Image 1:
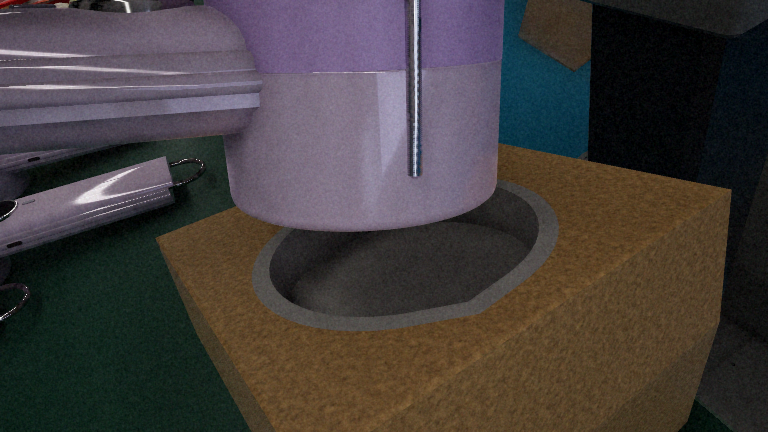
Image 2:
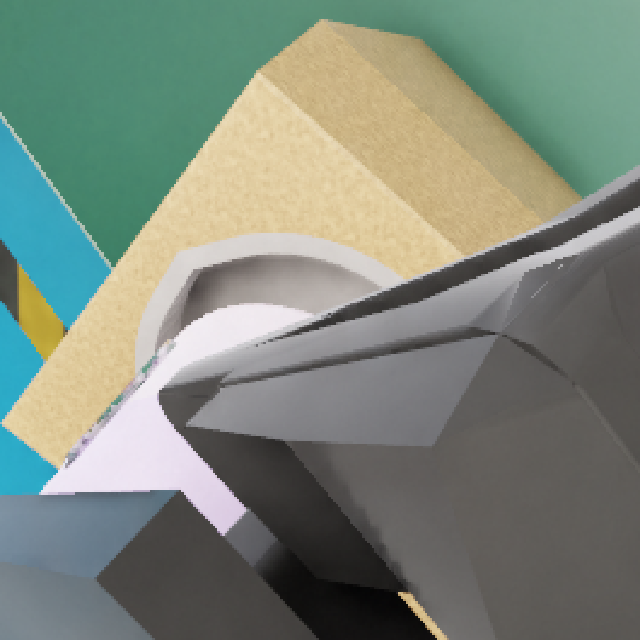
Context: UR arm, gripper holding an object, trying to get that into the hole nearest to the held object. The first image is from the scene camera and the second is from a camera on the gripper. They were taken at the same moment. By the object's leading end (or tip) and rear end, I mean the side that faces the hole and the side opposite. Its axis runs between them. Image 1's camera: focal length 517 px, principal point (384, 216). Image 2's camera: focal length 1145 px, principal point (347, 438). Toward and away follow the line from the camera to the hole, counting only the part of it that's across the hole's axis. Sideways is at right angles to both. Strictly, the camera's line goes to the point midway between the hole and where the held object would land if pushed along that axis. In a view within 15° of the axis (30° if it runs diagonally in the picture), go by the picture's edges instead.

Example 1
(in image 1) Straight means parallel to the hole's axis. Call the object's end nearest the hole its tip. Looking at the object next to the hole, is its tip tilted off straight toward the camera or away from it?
Its tip is tilted off toward the camera.
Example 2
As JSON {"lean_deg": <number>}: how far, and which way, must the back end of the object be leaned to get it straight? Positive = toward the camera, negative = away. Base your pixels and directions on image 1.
{"lean_deg": 5}
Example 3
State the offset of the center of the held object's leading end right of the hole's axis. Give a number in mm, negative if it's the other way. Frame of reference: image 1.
-6
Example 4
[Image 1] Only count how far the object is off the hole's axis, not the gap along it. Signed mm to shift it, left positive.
-6 mm
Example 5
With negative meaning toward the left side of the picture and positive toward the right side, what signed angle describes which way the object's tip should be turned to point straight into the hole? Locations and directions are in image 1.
+10°
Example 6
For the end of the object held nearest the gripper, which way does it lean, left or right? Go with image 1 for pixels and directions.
right
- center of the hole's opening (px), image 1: (400, 234)
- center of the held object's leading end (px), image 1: (365, 187)
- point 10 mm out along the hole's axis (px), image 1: (393, 199)
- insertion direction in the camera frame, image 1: [0.19, 0.89, 0.41]
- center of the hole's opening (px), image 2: (301, 402)
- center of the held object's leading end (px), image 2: (304, 432)
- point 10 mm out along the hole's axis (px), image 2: (286, 427)
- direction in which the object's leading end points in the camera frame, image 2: [0.39, -0.62, 0.68]
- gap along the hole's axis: 15 mm
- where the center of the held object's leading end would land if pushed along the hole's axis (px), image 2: (326, 396)
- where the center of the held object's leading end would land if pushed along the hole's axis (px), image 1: (376, 239)
